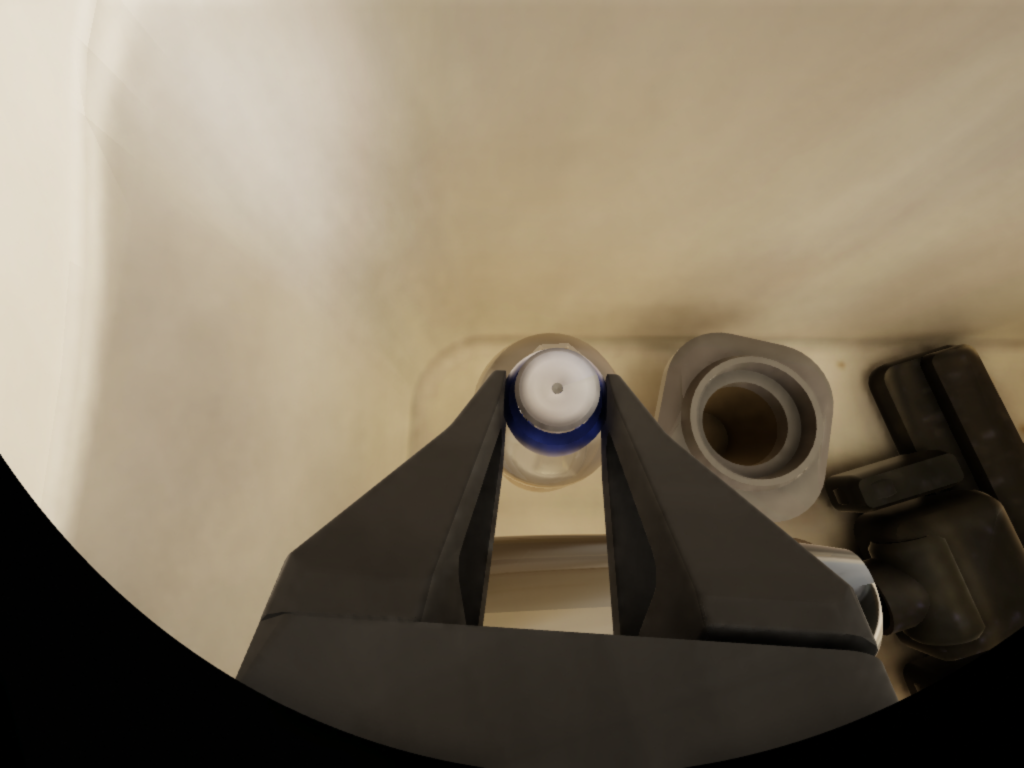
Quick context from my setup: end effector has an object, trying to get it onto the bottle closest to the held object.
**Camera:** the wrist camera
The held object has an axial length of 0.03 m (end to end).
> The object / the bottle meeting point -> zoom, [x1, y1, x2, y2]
[450, 300, 660, 510]
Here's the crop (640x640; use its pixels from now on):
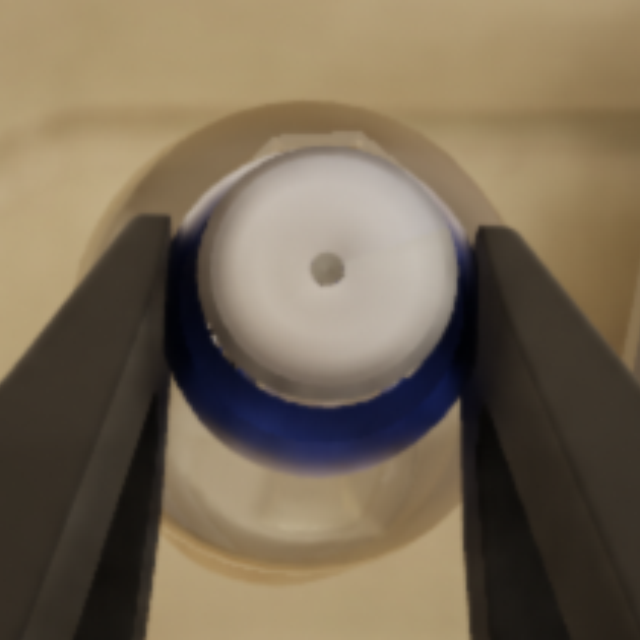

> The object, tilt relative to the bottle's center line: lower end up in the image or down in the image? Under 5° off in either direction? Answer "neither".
neither

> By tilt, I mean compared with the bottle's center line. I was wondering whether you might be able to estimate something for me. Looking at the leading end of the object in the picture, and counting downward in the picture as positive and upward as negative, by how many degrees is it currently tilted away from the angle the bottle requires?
-2°

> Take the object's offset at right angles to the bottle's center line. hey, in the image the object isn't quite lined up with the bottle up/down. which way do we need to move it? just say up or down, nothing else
up

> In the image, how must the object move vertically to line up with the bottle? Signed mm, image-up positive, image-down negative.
+9.4 mm
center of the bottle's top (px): [324, 235]
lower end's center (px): [316, 328]
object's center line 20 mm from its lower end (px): [322, 292]
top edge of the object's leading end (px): [313, 183]

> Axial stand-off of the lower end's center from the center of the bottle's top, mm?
Hard to tell when looking along the axis: roughly 0 to 10 mm. A side view would help.
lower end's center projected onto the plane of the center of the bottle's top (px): [313, 336]
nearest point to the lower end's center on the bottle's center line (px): [327, 225]
